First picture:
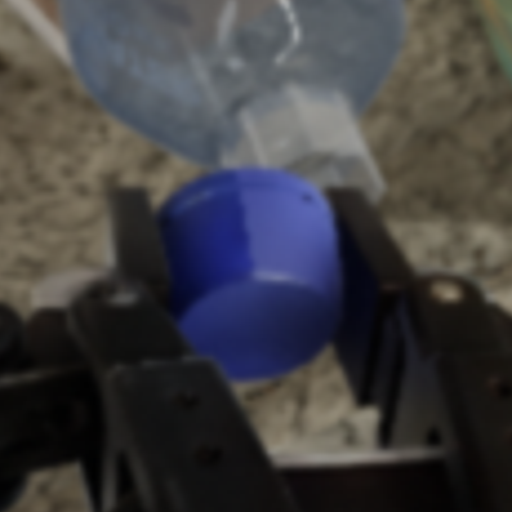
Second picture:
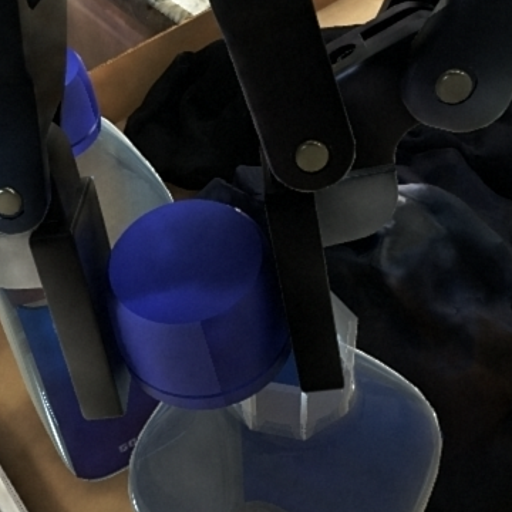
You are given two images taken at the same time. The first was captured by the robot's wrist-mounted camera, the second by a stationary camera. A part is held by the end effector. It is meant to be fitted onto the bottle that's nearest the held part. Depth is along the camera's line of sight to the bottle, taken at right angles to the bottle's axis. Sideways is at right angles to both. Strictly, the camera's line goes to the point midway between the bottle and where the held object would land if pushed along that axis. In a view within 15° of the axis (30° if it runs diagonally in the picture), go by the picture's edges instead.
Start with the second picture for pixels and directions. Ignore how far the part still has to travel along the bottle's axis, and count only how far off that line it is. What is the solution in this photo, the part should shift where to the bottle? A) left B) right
B
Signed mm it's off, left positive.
14.4 mm
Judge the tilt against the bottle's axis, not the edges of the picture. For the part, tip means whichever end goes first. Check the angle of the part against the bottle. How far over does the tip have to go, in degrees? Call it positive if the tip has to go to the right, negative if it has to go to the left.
-5.7°
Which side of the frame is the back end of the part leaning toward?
Left
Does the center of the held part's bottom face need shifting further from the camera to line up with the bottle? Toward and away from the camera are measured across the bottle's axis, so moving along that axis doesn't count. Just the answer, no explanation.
Yes
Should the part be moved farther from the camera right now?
Yes
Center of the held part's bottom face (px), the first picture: (239, 233)
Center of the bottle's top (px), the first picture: (315, 200)
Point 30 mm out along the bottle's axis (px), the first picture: (366, 335)
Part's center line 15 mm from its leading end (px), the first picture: (250, 301)
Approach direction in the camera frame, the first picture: [-0.10, -0.67, 0.73]
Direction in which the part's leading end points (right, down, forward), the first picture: [0.00, -0.68, 0.74]
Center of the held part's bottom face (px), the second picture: (206, 331)
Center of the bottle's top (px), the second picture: (286, 330)
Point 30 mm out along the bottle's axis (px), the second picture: (287, 224)
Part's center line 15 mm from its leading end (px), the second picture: (191, 282)
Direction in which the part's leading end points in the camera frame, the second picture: [0.24, 0.68, 0.69]
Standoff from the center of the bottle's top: 4.5 mm
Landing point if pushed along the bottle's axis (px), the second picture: (208, 344)
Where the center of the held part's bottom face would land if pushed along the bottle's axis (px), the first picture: (233, 214)
